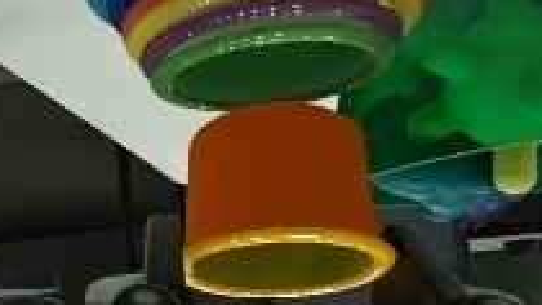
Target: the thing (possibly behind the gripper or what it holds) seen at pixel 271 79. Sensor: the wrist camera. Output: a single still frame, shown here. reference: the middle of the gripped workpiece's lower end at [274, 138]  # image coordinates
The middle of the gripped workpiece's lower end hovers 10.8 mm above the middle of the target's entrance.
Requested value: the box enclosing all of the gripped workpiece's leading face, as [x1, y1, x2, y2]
[193, 97, 357, 171]
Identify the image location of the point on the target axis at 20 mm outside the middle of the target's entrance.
[279, 166]
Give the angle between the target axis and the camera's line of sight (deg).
73°
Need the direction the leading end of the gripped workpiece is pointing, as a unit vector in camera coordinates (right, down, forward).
[-0.01, -0.95, 0.30]
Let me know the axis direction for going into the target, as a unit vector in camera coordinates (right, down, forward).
[-0.09, -0.99, 0.07]
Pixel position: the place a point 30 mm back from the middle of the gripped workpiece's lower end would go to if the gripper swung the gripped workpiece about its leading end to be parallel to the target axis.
[286, 260]
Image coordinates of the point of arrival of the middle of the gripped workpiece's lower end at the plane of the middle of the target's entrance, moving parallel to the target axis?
[270, 95]
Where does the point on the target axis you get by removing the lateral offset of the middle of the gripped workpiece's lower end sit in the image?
[275, 126]
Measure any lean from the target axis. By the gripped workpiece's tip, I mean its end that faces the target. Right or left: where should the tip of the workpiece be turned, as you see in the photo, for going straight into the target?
left
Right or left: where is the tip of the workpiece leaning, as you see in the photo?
right
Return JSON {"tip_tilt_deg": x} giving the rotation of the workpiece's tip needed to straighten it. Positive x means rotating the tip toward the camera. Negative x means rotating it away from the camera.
{"tip_tilt_deg": 14}
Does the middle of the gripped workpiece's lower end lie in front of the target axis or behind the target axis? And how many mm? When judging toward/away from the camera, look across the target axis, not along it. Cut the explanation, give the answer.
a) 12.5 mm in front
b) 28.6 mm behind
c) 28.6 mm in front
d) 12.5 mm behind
d
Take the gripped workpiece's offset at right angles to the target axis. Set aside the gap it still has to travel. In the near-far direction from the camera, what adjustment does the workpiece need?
Move it nearer the camera.
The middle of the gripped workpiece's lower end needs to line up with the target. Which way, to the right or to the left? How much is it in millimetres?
Right, 0.6 mm
